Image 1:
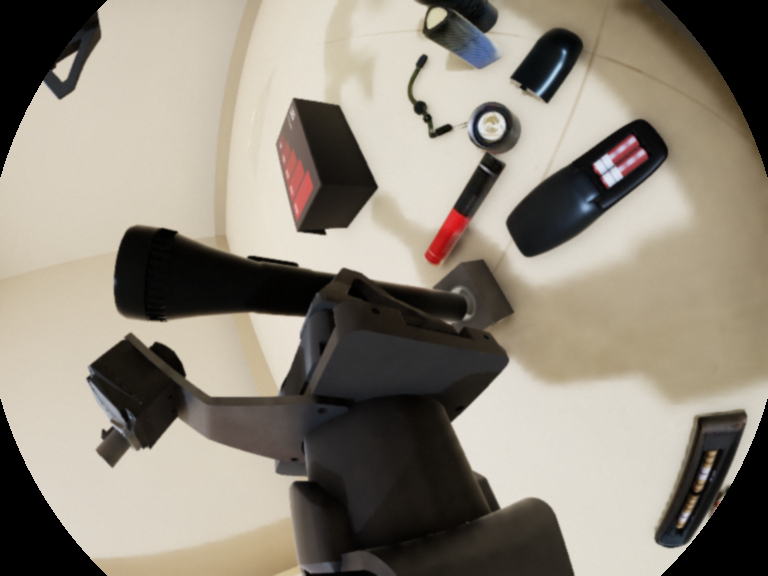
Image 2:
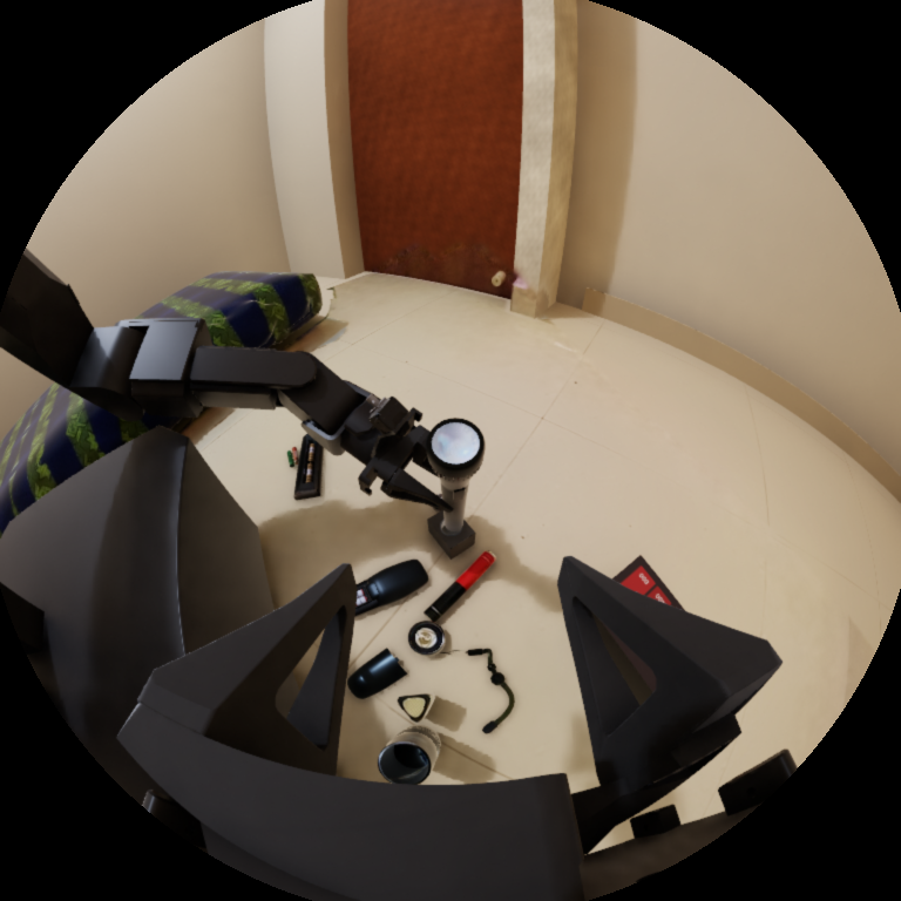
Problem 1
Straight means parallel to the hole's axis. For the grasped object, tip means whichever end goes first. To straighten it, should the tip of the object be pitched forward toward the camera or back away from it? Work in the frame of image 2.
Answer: The tip should be pitched forward toward the camera.
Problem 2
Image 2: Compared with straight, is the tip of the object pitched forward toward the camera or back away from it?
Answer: The tip is pitched back away from the camera.
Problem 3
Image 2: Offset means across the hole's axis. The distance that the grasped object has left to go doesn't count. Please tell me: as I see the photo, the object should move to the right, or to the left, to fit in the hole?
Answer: To the left
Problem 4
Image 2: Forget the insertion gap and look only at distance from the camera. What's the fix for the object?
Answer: Move it toward the camera.
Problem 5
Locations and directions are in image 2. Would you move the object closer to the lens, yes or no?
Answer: Yes
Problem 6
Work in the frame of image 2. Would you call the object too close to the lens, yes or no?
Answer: No
